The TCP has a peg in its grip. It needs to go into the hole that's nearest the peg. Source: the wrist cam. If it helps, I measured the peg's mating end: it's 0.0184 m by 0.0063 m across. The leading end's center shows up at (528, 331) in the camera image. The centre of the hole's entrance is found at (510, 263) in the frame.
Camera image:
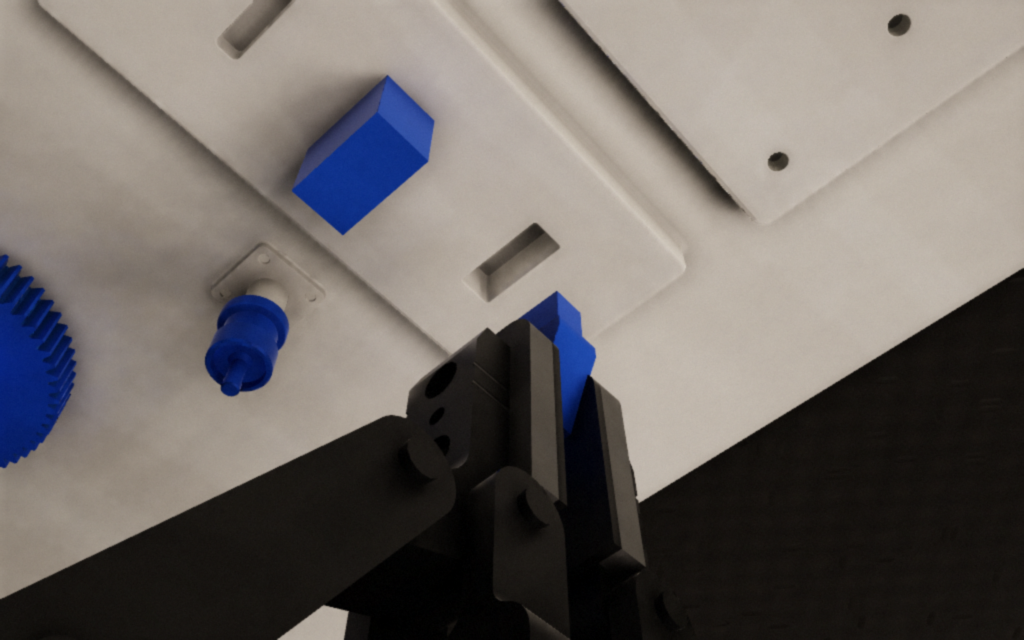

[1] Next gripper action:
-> Shift the peg 3 mm left and 2 mm farther from the camera. Then slide it straight in.
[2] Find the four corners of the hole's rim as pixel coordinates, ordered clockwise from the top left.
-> (461, 280), (535, 221), (560, 247), (487, 303)
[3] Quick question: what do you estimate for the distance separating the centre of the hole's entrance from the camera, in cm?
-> 19.7 cm
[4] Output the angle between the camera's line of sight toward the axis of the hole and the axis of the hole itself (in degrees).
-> 31 deg
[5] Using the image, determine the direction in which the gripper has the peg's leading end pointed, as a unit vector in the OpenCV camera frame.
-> [0.01, -0.58, 0.81]
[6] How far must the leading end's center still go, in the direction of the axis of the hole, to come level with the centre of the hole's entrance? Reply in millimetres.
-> 26 mm
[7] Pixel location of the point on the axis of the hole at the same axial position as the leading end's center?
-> (510, 340)
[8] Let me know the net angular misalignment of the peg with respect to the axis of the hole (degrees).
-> 1 deg
